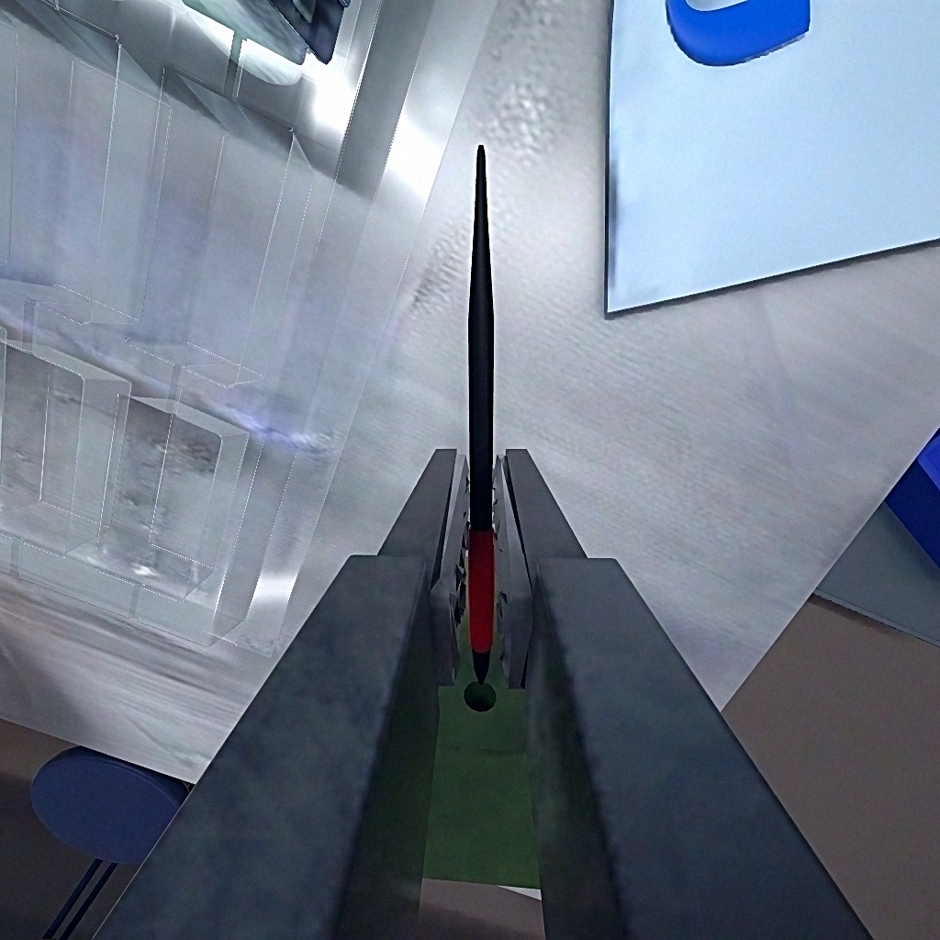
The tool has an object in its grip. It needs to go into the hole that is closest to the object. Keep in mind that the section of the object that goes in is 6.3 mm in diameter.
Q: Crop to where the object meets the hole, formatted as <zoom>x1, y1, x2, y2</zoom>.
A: <zoom>390, 570, 580, 760</zoom>
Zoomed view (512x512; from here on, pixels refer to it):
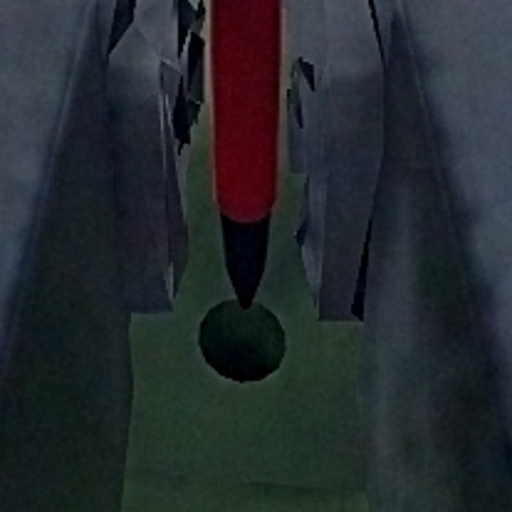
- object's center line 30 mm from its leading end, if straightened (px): [271, 33]

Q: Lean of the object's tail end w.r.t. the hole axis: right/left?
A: left

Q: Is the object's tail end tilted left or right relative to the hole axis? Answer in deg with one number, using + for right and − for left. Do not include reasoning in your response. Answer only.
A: -4
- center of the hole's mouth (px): [242, 338]
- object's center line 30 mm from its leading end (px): [245, 31]
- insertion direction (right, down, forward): [-0.07, 0.96, 0.27]
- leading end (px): [245, 303]
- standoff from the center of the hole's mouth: 1.6 mm

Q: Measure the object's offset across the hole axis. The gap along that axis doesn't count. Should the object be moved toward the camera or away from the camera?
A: toward the camera
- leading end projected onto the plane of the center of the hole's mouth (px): [244, 316]
